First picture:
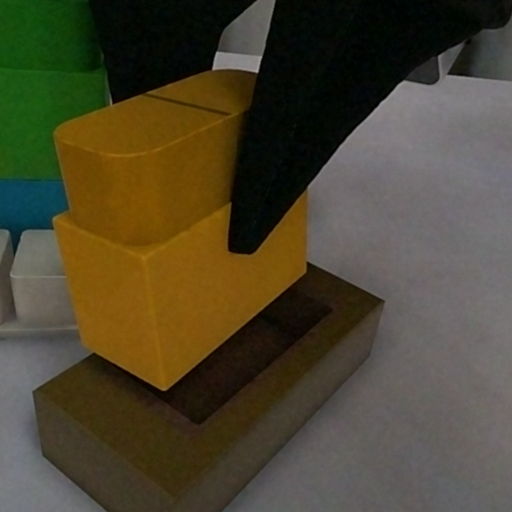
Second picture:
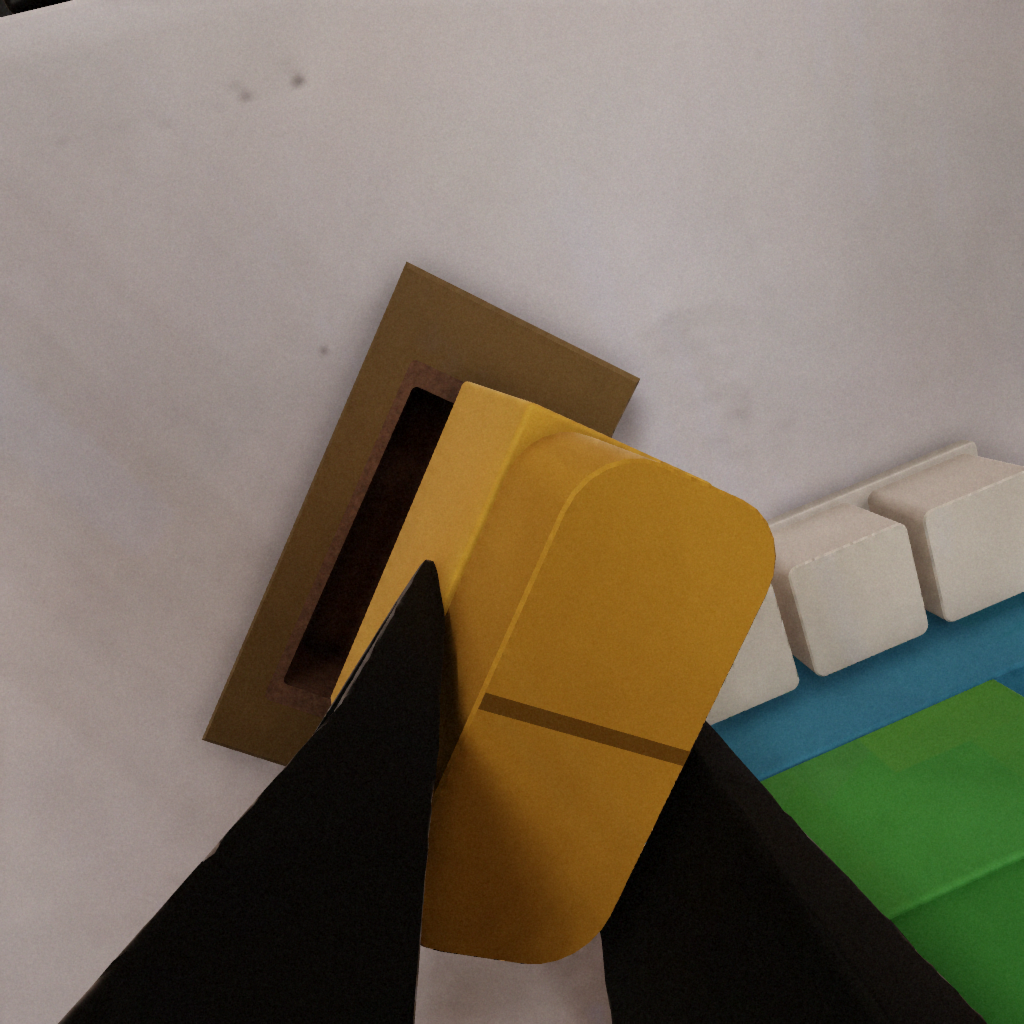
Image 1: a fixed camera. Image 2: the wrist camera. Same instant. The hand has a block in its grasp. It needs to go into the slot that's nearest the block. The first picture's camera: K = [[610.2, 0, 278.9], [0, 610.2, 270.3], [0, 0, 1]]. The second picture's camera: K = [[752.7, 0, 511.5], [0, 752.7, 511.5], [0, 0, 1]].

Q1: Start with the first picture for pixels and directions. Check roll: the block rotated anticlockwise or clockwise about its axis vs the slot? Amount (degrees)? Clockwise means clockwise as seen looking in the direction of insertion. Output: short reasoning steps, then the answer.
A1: Across its leading end, its midline runs from (165, 288) to (245, 324)
Matched to the slot, that would run from (165, 288) to (244, 325)
So it's rolled about 1° anticlockwise
=> anticlockwise, 1°
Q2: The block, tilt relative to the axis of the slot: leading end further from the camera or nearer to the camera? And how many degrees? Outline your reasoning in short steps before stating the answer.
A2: If it were straight, the block would be seen about 51° from end-on
It's seen about 53° from end-on
Its back end leans 53 - 51 = 2° further from the camera, so its leading end points nearer to the camera
=> nearer, 2°
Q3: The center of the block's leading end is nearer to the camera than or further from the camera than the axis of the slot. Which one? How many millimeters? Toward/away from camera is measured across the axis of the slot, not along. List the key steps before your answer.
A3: The first picture: leading end at (203, 305), slot at (232, 334)
The second picture: leading end at (470, 570), slot at (422, 569)
Let g be the gap along the axis, d the offset away from the first picture's camera, and s the offset to the right in the first picture
s ≈ -8.8 mm
In the first picture it looks 7.2 mm out along the axis: 0.75 g + 0.66 d + 0.02 s = 7.2
In the second picture it looks 1.2 mm out along the axis: 0.31 g + 0.94 d + 0.13 s = 1.2
Solving: g = 10.8 mm, d = -1.1 mm
=> nearer, 1.1 mm
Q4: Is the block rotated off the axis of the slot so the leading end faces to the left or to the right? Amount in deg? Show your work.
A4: Leading end at (203, 305)
50 mm back along its center line: (187, 134)
If it were straight, that would be at (214, 138)
The difference has a component of 27.4 px to the left
At about 4.33 px/mm, that's 27.4 / 4.33 = 6.3 mm
Its back end leans asin(6.3 / 50) = 7° that way, so its leading end points to the right
=> right, 7°
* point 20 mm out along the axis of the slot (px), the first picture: (237, 279)
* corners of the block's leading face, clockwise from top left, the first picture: (81, 345), (231, 243), (307, 271), (164, 392)
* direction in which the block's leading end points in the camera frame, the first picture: [0.01, 0.83, 0.56]
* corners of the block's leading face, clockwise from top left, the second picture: (463, 379), (608, 444), (476, 739), (328, 700)
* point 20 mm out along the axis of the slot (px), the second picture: (426, 606)
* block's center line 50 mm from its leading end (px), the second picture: (565, 699)
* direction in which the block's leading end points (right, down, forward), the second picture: [-0.28, -0.23, 0.93]
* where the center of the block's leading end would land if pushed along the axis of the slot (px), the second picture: (464, 553)
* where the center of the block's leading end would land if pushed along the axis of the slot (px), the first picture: (201, 334)
